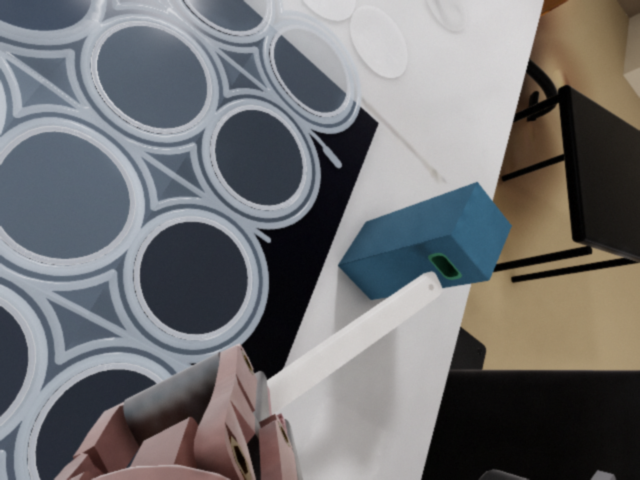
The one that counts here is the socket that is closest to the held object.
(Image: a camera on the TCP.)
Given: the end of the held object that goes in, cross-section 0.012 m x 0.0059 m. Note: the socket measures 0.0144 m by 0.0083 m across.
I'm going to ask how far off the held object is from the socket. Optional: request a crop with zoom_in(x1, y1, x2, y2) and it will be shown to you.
zoom_in(320, 230, 480, 390)
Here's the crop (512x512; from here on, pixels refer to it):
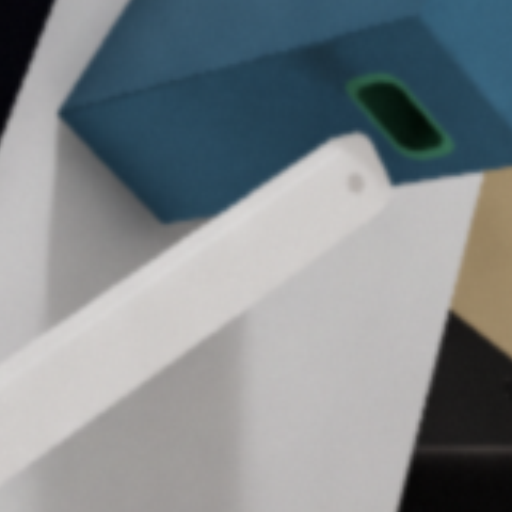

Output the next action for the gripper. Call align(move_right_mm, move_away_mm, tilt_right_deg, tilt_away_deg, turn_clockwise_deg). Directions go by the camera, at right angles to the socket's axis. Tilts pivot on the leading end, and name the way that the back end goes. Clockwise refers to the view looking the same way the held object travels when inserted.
align(0.5, 0.1, 22, 8, 1)
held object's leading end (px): (373, 163)
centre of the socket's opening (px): (399, 117)
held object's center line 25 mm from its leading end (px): (255, 245)
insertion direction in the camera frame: [0.48, -0.70, 0.53]
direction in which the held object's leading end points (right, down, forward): [0.76, -0.41, 0.50]
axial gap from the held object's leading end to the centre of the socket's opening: 9.5 mm
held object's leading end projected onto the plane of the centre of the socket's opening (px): (396, 115)
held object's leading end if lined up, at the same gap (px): (376, 164)
